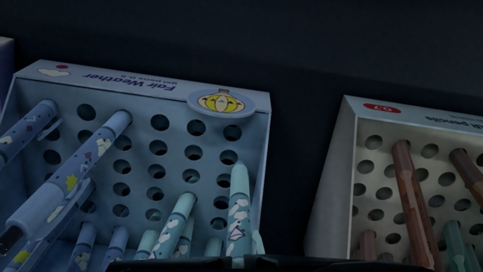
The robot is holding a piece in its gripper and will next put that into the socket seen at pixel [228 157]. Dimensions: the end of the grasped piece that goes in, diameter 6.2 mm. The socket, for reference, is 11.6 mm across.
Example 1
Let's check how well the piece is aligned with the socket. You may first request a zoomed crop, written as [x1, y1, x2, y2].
[190, 130, 290, 230]
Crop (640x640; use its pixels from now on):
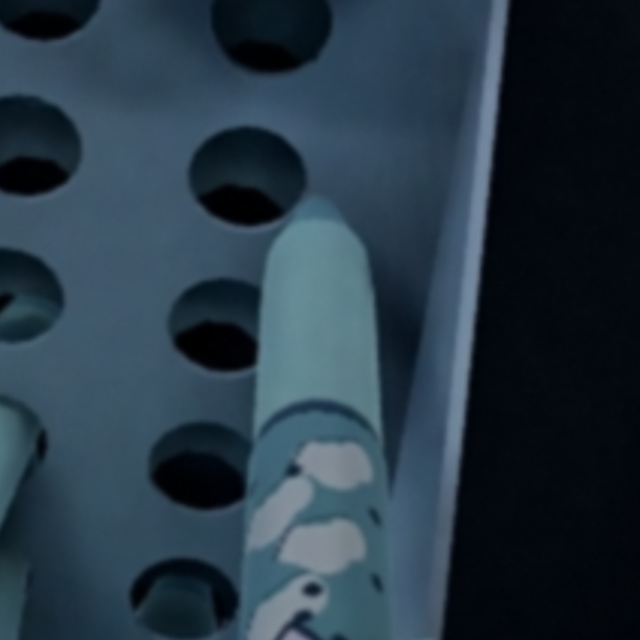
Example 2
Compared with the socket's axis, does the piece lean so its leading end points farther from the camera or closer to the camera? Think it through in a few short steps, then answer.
If it were straight, the piece would be seen about 29° from end-on
It's seen about 24° from end-on
Its rear end leans 29 - 24 = 5° closer to the camera, so its leading end points farther from the camera
Answer: Farther
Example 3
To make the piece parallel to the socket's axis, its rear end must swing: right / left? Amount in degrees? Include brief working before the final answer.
Leading end at (317, 204)
50 mm back along its center line: (318, 457)
If it were straight, that would be at (314, 504)
The difference has a component of 2.1 px right
At about 12.5 px/mm, that's 2.1 / 12.5 = 0.2 mm
Its rear end leans asin(0.2 / 50) = 0° that way
Answer: 0 deg
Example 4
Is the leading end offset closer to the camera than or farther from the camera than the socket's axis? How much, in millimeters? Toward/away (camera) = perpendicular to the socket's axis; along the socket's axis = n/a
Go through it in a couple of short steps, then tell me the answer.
Leading end at (317, 204), socket at (247, 179)
Gap along the axis ≈ 1.7 mm
Pushed straight in, it lands at (317, 196)
Its miss has a component of 14.5 px farther from the camera
Scale that way ≈ 9.0 px/mm
Offset = 14.5 / 9.0 = 1.6 mm
Answer: Farther, 1.6 mm
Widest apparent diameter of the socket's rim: 120 px
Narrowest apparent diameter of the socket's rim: 105 px
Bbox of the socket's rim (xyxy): [187, 126, 307, 231]
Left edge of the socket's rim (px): (187, 177)
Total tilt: 5 deg
